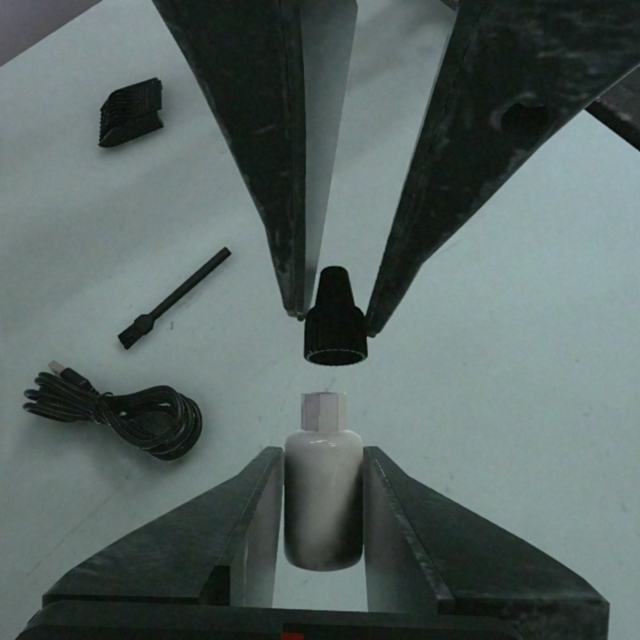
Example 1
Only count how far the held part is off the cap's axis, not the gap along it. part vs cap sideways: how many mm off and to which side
3 mm, left
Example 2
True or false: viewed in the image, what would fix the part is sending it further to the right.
True
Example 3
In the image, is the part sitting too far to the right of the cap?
No
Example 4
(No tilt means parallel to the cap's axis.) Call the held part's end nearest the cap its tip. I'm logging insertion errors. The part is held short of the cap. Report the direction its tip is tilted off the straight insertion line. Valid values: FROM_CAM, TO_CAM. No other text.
TO_CAM
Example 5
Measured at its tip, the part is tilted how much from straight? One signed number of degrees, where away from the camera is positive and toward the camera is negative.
-15°
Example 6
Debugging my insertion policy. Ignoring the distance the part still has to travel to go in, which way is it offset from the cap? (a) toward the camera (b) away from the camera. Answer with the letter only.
b
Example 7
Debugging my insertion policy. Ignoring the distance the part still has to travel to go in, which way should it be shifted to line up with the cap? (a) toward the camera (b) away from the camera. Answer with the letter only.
a
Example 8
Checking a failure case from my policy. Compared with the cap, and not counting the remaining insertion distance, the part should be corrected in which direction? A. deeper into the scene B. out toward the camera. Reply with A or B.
B
